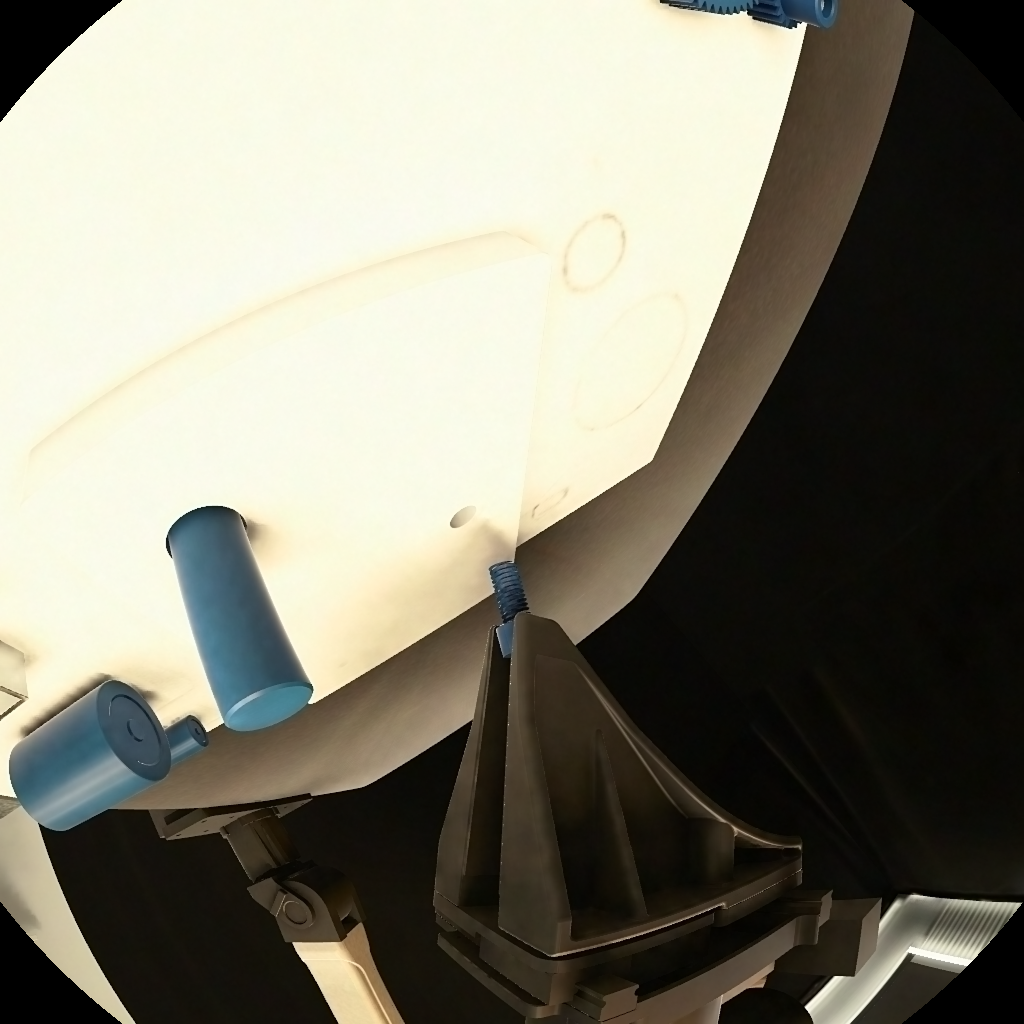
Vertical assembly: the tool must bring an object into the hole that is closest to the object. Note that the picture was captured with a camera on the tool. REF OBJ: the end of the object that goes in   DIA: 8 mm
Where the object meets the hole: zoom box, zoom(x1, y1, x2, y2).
zoom(410, 480, 600, 670)
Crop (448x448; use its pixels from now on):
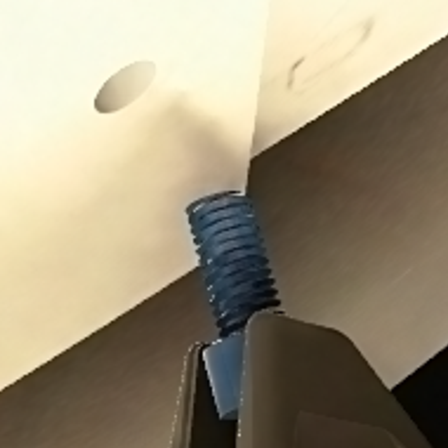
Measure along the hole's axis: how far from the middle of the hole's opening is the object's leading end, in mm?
18.0 mm
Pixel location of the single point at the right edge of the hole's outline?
(155, 65)
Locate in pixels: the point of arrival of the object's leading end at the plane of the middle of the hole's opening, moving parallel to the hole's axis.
(135, 98)
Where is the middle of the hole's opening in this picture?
(126, 88)
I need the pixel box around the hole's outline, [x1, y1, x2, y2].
[95, 61, 156, 114]
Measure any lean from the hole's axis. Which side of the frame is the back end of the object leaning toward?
Left
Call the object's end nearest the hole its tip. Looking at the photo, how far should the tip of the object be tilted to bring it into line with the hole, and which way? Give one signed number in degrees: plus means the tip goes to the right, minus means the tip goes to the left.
-21.7°
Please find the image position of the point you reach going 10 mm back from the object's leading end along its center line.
(239, 280)
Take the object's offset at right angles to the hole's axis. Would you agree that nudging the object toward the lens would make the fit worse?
No
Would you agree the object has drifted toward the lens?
No
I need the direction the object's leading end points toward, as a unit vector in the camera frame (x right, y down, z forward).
[-0.26, -0.87, 0.42]
